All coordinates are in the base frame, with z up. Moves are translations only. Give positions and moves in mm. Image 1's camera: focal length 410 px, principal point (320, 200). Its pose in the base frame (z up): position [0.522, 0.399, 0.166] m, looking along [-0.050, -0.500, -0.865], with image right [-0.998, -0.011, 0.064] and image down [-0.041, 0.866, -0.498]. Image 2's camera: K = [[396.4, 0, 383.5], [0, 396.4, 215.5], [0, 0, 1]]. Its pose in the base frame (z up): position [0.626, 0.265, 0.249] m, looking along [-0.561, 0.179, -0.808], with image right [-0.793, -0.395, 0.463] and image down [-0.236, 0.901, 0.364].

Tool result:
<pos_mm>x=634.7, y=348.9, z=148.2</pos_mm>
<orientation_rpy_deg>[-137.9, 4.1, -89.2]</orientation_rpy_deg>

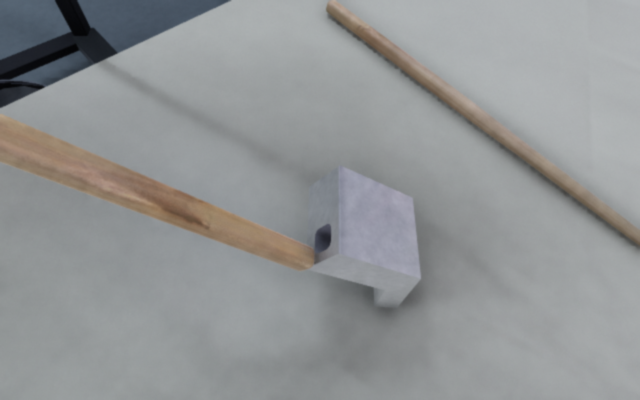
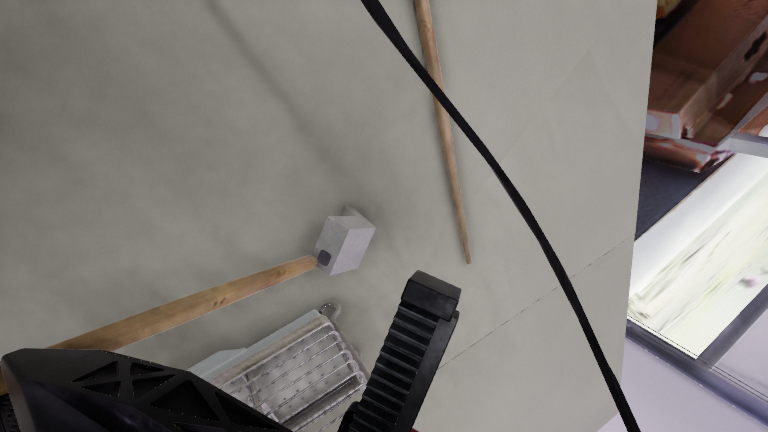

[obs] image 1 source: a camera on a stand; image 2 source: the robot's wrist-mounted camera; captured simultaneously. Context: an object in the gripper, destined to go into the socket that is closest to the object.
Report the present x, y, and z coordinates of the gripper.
x=634.7, y=348.9, z=148.2
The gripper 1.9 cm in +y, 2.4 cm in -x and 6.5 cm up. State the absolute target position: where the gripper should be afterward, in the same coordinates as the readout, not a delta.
x=610.7, y=367.9, z=213.2
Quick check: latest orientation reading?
[-137.9, 4.1, -89.2]
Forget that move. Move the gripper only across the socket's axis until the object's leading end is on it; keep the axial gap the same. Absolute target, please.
x=631.4, y=343.3, z=153.3
